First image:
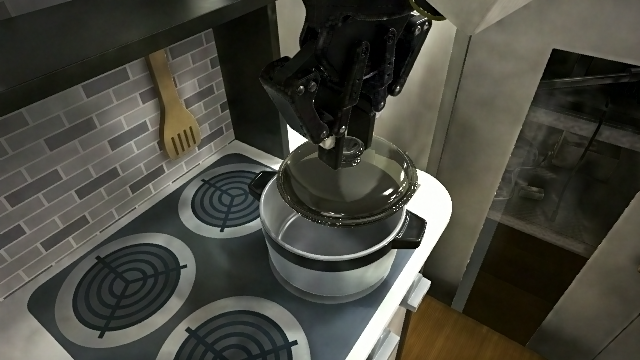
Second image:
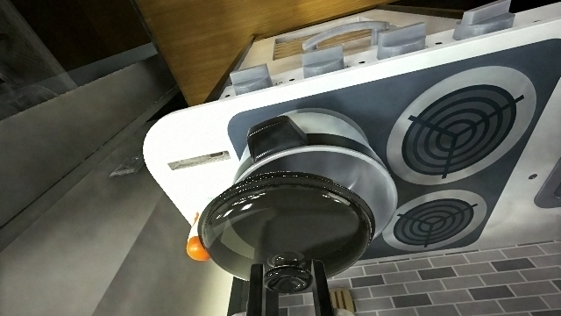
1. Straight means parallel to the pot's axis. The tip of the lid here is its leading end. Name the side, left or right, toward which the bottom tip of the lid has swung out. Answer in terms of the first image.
right
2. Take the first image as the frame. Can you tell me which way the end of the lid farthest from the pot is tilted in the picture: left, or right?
Left
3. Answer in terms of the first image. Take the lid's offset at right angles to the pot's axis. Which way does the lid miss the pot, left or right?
right
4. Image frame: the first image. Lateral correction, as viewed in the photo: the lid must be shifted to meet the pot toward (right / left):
Left
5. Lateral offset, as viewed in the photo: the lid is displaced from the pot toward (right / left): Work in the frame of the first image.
Right
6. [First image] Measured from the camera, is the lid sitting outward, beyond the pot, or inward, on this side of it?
Outward
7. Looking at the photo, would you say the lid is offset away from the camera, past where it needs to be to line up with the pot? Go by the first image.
Yes
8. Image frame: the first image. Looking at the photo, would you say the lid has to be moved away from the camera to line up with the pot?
No
